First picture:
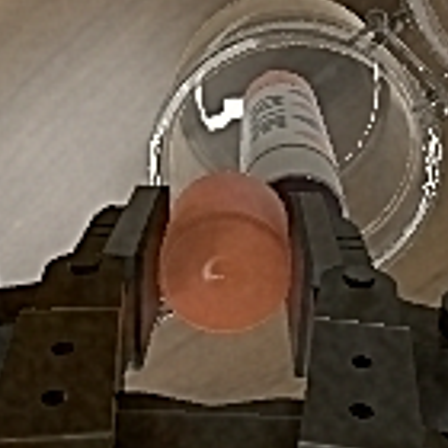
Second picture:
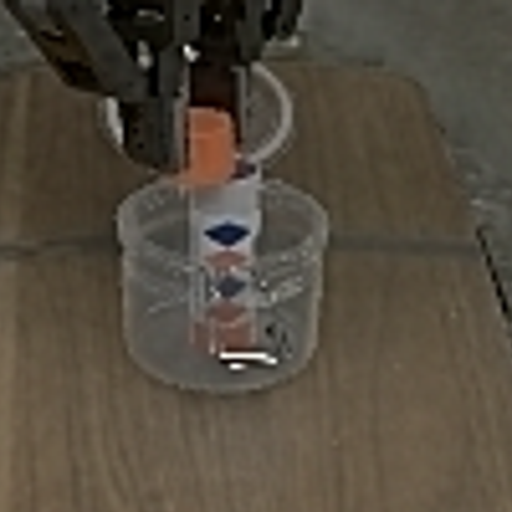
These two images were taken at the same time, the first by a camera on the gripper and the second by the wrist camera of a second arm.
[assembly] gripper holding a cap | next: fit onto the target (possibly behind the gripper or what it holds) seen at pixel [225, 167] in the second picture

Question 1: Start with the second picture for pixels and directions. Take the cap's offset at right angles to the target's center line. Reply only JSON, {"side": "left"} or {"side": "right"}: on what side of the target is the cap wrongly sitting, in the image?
{"side": "left"}

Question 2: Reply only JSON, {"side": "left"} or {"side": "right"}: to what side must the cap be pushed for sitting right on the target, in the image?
{"side": "right"}

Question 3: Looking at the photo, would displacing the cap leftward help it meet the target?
No

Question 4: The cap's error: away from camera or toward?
Toward the camera.

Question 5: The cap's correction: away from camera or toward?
Away from the camera.
